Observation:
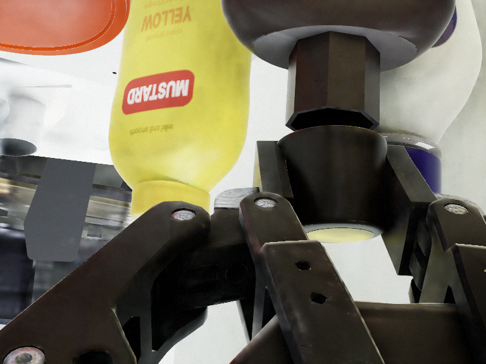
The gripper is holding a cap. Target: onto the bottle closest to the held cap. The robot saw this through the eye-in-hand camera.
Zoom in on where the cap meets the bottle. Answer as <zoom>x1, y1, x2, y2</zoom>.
<zoom>240, 80, 430, 270</zoom>
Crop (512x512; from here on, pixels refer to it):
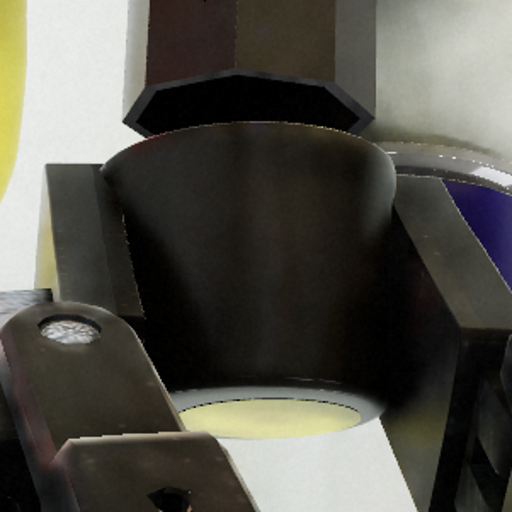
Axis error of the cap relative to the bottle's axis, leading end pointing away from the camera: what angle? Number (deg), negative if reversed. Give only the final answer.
0
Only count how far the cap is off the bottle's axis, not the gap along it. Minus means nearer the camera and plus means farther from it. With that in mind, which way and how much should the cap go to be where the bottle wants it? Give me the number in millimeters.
-6 mm
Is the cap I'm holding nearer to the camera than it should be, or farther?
It's farther than it should be.
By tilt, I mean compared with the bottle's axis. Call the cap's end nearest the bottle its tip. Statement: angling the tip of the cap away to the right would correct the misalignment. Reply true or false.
true
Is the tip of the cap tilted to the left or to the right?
The tip is tilted to the left.
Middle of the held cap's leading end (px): (243, 177)
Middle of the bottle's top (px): (246, 120)
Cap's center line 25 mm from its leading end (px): (249, 403)
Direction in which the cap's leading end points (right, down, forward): [0.02, -0.96, 0.30]
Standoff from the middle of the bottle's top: 4 mm
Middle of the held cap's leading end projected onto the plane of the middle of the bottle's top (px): (244, 143)
